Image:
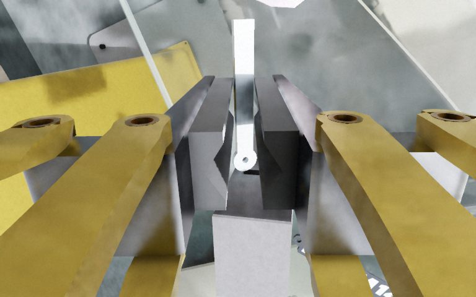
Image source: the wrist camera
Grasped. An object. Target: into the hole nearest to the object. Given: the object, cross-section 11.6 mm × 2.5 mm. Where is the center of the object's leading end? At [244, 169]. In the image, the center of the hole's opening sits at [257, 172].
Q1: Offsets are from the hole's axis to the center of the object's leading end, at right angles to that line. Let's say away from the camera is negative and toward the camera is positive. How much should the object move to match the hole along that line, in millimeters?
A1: +3 mm
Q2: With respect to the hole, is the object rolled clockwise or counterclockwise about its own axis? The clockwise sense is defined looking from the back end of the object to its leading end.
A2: counterclockwise
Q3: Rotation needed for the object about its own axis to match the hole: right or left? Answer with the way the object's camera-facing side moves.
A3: left
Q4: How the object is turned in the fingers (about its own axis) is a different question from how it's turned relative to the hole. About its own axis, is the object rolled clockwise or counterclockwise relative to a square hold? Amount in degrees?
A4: counterclockwise, 22 degrees
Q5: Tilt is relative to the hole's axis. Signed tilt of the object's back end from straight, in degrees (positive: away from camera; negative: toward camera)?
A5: -4°
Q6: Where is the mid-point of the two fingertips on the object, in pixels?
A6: [243, 101]
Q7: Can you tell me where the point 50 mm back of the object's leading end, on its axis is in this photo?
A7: [243, 62]
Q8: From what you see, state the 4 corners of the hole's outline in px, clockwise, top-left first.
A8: [243, 169], [273, 171], [272, 176], [241, 173]
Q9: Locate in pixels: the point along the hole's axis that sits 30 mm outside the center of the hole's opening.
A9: [258, 110]
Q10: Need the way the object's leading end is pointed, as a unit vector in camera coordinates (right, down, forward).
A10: [0.02, 0.90, 0.44]
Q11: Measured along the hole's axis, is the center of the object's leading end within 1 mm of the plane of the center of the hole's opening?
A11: yes
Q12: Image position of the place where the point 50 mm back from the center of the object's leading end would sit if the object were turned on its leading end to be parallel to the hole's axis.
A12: [243, 61]
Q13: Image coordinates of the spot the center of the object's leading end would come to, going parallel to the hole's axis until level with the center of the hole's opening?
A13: [244, 169]
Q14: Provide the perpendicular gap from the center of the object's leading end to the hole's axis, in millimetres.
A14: 7 mm
